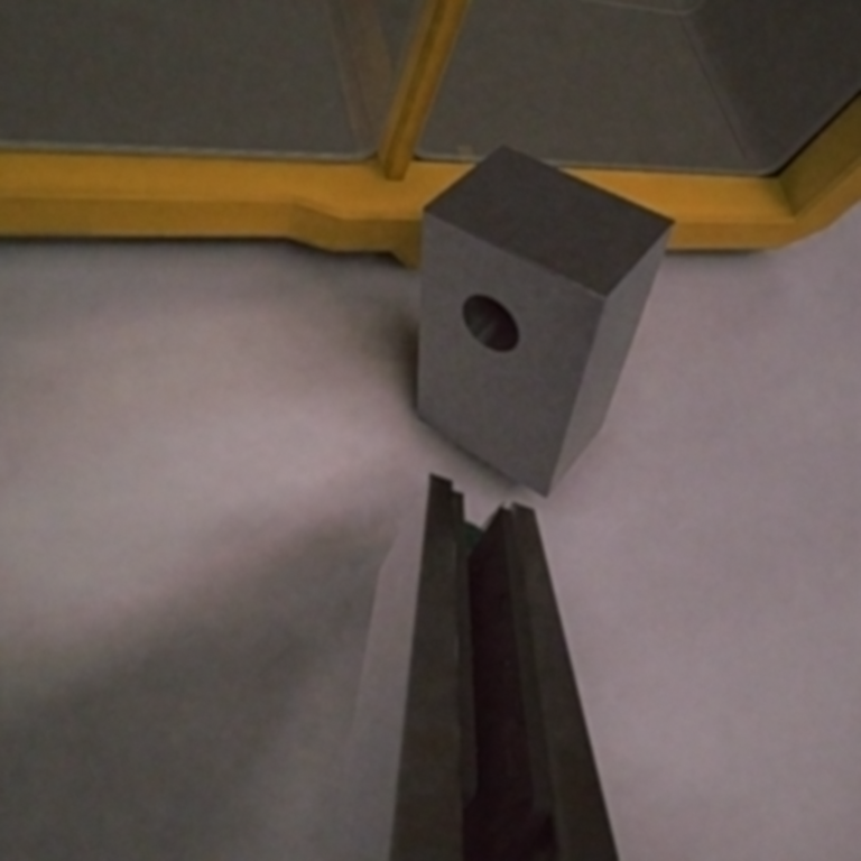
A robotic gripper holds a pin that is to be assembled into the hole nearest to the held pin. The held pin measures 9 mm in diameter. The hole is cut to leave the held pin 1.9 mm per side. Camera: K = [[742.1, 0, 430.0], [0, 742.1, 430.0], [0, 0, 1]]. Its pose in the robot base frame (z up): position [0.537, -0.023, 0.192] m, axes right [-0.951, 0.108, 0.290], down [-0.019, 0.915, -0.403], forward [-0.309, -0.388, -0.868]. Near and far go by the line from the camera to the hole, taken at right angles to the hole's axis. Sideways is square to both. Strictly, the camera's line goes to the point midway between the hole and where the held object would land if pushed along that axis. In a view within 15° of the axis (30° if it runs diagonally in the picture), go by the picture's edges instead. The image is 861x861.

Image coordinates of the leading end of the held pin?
(505, 501)
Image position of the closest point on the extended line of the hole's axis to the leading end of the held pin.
(432, 381)
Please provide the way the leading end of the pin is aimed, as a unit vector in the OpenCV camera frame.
[0.61, -0.63, 0.48]
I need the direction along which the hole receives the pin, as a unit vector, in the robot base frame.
[-0.71, -0.70, 0.00]
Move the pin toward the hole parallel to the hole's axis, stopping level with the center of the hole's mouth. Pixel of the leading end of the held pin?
(555, 440)
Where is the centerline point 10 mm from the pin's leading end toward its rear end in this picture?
(474, 539)
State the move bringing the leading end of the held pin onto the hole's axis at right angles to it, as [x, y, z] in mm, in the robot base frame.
[16.8, -17.0, 14.2]
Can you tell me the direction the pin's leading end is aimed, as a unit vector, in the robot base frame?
[-0.72, -0.70, 0.01]
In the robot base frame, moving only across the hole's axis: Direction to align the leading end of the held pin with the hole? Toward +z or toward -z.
+z
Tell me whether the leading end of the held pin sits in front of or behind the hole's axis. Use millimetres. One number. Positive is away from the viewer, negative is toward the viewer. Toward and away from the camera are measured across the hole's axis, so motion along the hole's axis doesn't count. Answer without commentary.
14.0
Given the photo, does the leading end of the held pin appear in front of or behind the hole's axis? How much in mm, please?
Behind, 14.0 mm
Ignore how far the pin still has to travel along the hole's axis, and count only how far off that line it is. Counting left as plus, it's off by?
-24.1 mm
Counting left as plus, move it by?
24.1 mm
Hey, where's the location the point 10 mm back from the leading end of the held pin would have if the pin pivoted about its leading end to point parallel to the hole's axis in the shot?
(474, 539)
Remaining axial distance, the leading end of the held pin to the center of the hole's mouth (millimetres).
17.8 mm
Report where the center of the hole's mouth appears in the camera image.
(490, 323)
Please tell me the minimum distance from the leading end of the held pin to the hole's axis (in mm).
27.8 mm
